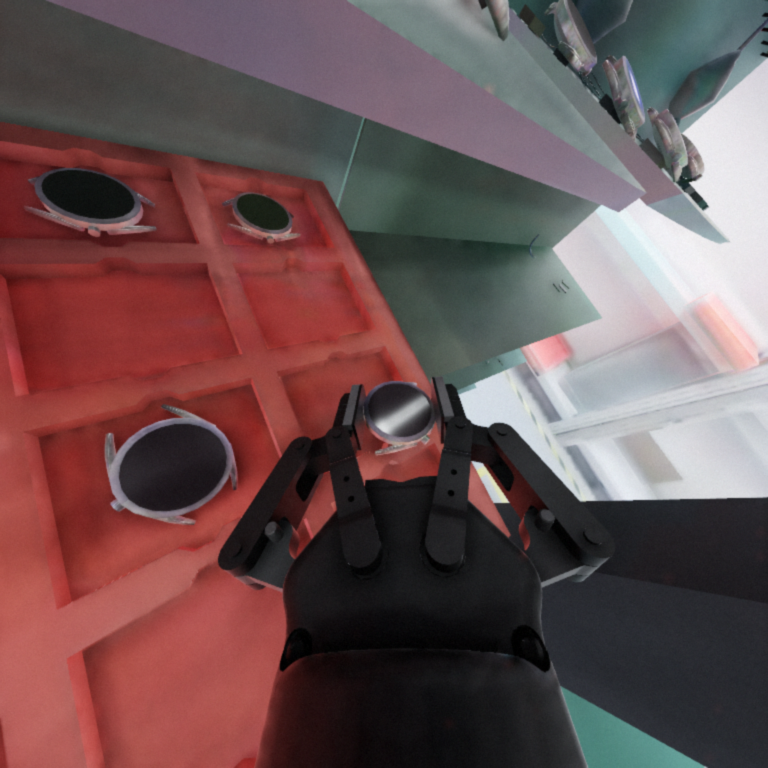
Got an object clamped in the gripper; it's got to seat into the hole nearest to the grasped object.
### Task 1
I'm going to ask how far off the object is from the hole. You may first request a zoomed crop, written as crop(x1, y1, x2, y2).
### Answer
crop(230, 260, 600, 630)
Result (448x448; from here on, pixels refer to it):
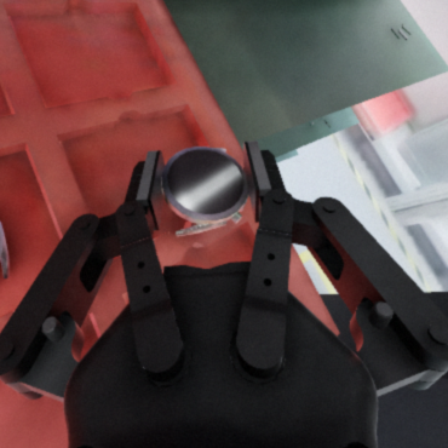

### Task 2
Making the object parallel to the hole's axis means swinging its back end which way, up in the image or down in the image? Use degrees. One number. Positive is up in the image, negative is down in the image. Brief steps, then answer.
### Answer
Leading end at [202, 189]
10 mm back along its center line: [205, 180]
If it were straight, that would be at [212, 184]
The difference has a component of 4.0 px up in the image
At about 1.81 px/mm, that's 4.0 / 1.81 = 2.2 mm
Its back end leans asin(2.2 / 10) = 13° that way, so its leading end points down in the image
So: -13

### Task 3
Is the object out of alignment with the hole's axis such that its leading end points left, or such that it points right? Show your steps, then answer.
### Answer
Leading end at [202, 189]
10 mm back along its center line: [205, 180]
If it were straight, that would be at [212, 184]
The difference has a component of 5.7 px left
At about 1.68 px/mm, that's 5.7 / 1.68 = 3.4 mm
Its back end leans asin(3.4 / 10) = 20° that way, so its leading end points right
So: Right

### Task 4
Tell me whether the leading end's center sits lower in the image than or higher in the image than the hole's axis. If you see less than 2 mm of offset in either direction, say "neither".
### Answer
Lower

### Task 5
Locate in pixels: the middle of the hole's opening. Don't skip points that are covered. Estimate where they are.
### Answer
[155, 169]

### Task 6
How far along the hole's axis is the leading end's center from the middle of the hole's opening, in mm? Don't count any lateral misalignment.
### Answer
21.6 mm

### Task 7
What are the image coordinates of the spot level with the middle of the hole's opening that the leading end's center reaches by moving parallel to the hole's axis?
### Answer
[185, 200]

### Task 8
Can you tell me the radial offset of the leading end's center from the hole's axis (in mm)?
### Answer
26.2
